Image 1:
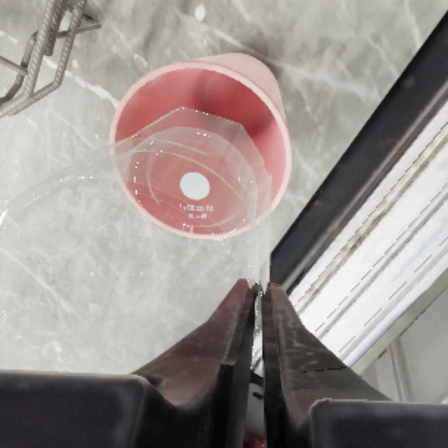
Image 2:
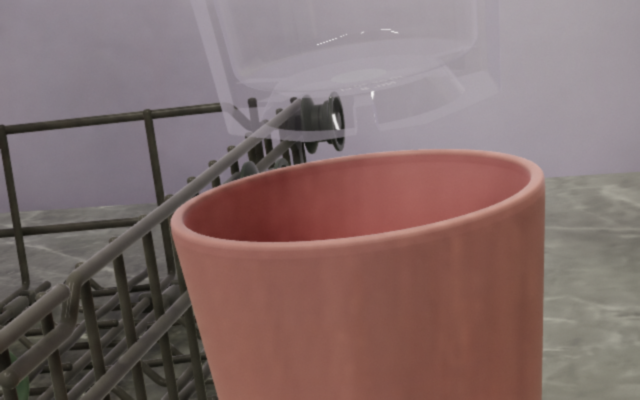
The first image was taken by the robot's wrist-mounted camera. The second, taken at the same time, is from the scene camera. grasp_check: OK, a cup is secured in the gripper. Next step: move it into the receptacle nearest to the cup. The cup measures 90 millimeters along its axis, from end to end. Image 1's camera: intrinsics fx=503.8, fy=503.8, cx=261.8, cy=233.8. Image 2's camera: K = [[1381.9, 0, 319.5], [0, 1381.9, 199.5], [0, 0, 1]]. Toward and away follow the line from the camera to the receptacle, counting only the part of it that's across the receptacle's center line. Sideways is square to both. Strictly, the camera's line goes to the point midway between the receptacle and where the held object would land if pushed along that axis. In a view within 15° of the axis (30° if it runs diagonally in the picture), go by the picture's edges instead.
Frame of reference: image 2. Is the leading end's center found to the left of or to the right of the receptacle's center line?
right
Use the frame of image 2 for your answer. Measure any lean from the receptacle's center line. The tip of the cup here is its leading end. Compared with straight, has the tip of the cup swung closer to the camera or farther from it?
farther
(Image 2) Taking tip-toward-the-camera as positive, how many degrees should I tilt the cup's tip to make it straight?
3.5 degrees
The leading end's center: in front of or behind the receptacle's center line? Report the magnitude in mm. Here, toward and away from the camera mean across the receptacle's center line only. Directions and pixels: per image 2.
in front, 2 mm
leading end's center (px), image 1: (198,180)
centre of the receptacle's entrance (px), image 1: (199,158)
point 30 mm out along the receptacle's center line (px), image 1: (184,181)
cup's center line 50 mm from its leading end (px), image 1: (164,238)
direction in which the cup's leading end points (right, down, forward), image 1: [0.13, -0.51, 0.85]
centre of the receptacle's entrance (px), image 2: (355,191)
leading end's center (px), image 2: (362,102)
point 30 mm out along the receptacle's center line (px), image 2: (339,65)
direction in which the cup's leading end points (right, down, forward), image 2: [0.15, 0.95, 0.28]
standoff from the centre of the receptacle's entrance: 21 mm
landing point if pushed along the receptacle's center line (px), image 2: (374,190)
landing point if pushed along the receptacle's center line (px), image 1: (207,163)
